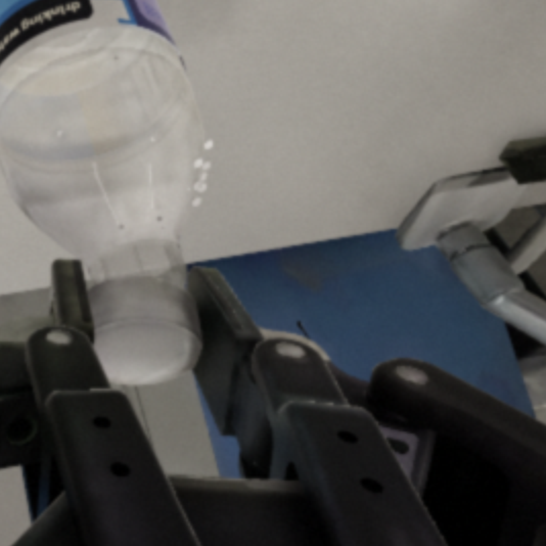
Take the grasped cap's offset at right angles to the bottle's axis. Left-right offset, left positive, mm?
3.6 mm
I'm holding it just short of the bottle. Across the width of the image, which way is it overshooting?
To the left.
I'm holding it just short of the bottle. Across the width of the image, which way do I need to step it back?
To the right.
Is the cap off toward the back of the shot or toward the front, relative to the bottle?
Toward the front
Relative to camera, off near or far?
Near
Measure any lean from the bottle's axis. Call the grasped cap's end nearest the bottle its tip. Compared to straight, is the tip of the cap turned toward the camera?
No
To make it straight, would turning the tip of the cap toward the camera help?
Yes
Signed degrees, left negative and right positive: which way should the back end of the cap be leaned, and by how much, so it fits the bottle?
+8°
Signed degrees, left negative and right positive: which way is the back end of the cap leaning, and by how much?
-8°
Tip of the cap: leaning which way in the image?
Right
